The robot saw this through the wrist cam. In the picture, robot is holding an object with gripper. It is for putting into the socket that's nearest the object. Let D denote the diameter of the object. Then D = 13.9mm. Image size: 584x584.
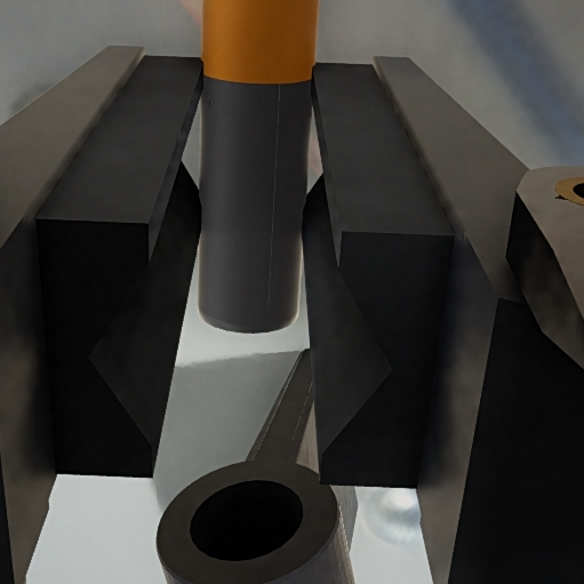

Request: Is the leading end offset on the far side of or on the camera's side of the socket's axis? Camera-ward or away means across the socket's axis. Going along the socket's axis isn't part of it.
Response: Far side

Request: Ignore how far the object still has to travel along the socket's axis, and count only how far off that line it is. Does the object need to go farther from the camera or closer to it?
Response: Closer to the camera, by 7.8 mm.

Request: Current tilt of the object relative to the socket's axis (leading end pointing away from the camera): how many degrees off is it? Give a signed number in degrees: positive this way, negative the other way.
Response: -1

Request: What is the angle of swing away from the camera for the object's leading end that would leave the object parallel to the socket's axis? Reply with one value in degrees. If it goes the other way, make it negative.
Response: 1

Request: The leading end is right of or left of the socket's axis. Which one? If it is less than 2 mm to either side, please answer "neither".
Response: Right

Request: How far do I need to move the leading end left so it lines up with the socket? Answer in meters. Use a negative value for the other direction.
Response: 0.0070

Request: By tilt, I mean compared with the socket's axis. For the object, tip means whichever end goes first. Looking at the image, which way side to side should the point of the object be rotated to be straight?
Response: Right

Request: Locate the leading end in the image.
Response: (247, 316)

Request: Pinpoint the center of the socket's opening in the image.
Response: (246, 518)

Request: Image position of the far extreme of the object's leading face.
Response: (241, 295)

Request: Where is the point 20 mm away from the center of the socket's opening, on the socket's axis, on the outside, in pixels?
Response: (216, 405)

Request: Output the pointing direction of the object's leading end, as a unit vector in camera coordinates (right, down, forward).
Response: [-0.04, 0.91, 0.41]

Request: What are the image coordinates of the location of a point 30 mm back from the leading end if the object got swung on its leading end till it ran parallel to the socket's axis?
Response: (199, 106)

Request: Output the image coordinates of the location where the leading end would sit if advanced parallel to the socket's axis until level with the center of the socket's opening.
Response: (284, 473)
